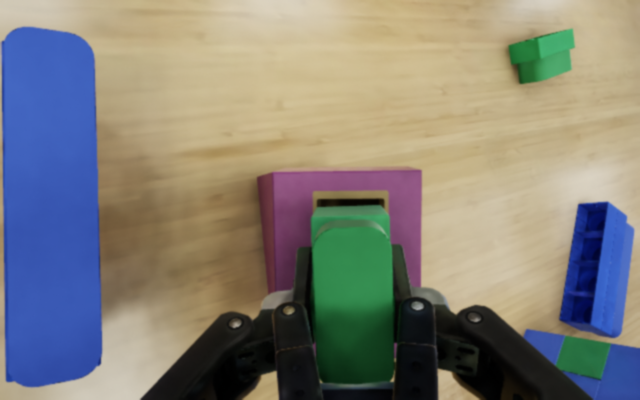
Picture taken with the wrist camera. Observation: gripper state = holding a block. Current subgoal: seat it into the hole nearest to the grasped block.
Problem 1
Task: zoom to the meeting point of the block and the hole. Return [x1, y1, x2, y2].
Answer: [220, 90, 500, 370]
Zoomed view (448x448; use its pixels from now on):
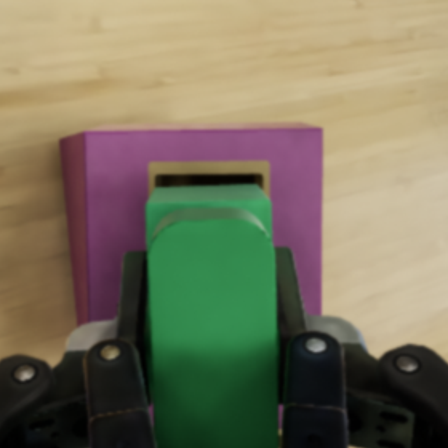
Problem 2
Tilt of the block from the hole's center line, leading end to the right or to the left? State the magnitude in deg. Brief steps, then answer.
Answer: Leading end at (209, 290)
50 mm back along its center line: (213, 341)
If it were straight, that would be at (211, 345)
The difference has a component of 1.8 px to the right
At about 4.3 px/mm, that's 1.8 / 4.3 = 0.4 mm
Its back end leans asin(0.4 / 50) = 0° that way
Answer: 0 degrees
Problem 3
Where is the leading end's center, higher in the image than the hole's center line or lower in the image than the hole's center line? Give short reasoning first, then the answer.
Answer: Leading end at (209, 290), hole at (209, 279)
Gap along the axis ≈ 1.1 mm
Pushed straight in, it lands at (208, 289)
Its miss has a component of 9.7 px toward the bottom of the picture
Scale that way ≈ 3.25 px/mm
Offset = 9.7 / 3.25 = 3.0 mm
Answer: Lower
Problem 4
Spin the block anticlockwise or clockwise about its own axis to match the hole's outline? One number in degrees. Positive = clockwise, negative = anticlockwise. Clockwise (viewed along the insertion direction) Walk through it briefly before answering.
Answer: Across its leading end, its midline runs from (157, 291) to (261, 288)
Matched to the hole, that would run from (157, 290) to (261, 290)
So it's rolled about 1° anticlockwise
Answer: 1
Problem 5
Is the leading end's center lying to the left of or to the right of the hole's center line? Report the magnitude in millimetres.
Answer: 0.2 mm left
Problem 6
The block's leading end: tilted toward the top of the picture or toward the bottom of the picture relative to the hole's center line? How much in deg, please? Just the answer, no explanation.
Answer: 1 degree down
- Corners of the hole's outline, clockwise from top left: (154, 174), (263, 173), (263, 382), (157, 381)
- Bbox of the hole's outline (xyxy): [154, 173, 263, 382]
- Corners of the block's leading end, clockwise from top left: (153, 187), (258, 184), (263, 391), (161, 392)
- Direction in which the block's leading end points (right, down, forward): [0.05, -0.09, 0.99]
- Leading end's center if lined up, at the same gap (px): (209, 280)
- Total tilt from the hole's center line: 1 degree
